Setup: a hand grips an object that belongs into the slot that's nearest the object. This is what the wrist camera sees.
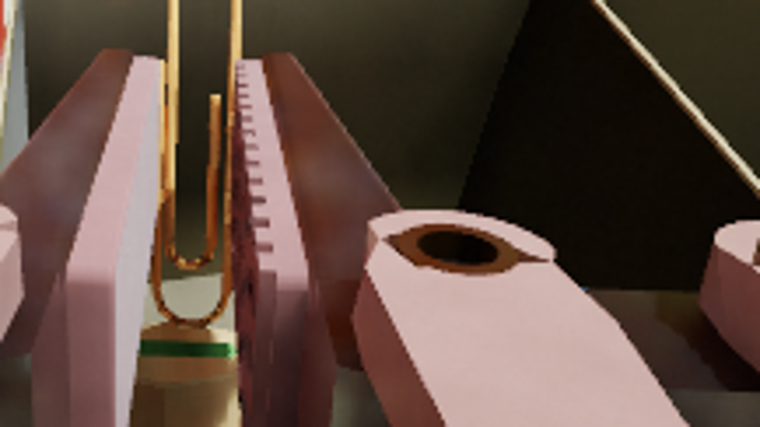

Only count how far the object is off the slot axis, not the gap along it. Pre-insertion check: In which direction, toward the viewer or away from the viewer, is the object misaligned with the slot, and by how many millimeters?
Away from the viewer, 2.3 mm
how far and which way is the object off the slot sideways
2.4 mm right
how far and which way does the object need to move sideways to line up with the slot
2.4 mm left
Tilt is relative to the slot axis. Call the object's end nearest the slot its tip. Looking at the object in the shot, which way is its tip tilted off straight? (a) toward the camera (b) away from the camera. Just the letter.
b
